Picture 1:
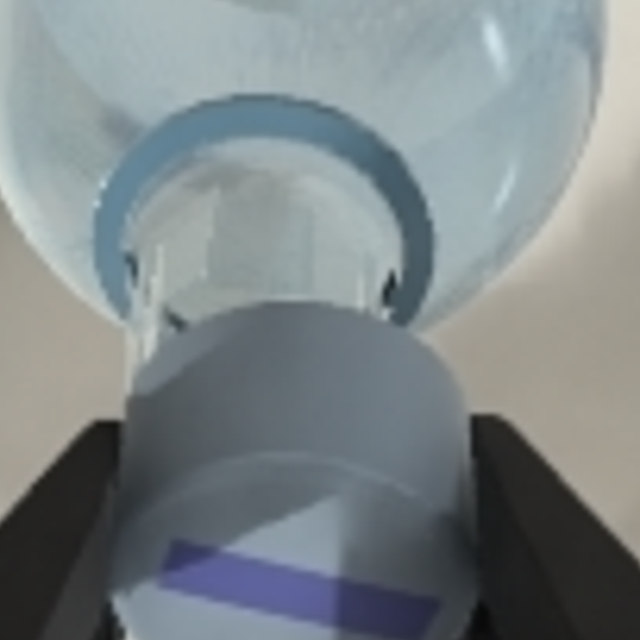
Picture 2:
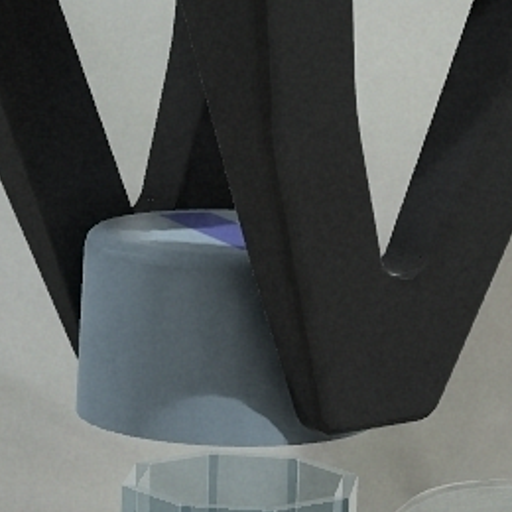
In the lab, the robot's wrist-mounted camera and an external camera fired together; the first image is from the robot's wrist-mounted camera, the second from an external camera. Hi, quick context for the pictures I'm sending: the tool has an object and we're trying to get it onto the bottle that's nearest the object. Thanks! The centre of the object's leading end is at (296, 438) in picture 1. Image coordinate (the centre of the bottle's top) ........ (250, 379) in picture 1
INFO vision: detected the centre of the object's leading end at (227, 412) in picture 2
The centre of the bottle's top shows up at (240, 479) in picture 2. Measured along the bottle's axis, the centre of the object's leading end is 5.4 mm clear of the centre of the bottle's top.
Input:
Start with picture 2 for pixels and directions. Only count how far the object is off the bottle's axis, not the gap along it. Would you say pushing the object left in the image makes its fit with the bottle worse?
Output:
Yes

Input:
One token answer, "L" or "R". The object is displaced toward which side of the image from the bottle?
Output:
L

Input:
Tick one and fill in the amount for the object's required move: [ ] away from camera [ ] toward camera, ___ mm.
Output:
Toward camera, 4.1 mm

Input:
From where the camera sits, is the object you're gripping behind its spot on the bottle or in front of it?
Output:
Behind

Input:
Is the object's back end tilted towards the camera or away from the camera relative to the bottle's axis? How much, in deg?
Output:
away, 1°

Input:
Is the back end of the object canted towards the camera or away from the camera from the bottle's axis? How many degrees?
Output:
away, 1°
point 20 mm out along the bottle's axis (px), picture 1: (235, 551)
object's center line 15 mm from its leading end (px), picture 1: (292, 574)
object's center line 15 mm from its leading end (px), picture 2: (232, 256)
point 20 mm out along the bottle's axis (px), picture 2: (246, 270)
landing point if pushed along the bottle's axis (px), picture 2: (225, 468)
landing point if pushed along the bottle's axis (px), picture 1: (298, 396)

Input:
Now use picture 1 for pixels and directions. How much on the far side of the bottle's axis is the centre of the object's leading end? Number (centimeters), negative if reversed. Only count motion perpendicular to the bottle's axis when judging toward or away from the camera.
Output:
0.14
